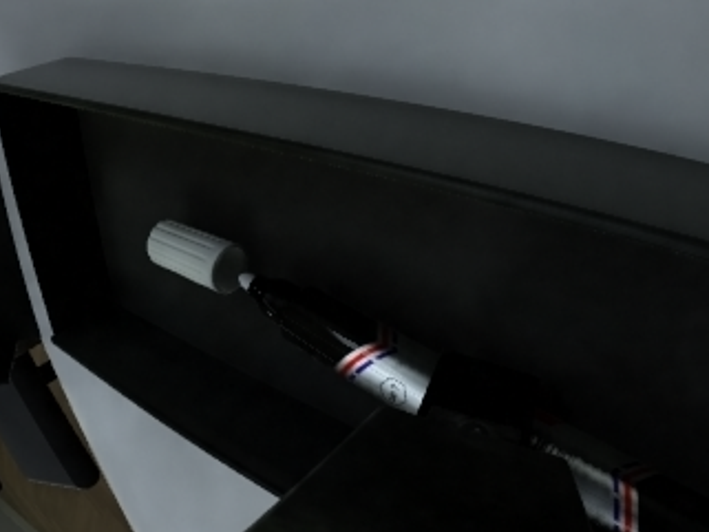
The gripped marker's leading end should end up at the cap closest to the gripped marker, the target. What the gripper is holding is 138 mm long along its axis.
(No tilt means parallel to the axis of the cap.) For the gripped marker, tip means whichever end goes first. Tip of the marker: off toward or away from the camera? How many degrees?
Toward, 4°

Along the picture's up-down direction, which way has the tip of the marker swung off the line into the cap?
Upward

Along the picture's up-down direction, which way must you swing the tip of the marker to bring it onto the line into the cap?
Downward

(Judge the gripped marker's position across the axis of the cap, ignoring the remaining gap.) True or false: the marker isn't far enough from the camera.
False

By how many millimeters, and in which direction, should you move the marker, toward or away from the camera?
1.6 mm toward the camera

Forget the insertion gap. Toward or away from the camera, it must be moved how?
Toward the camera
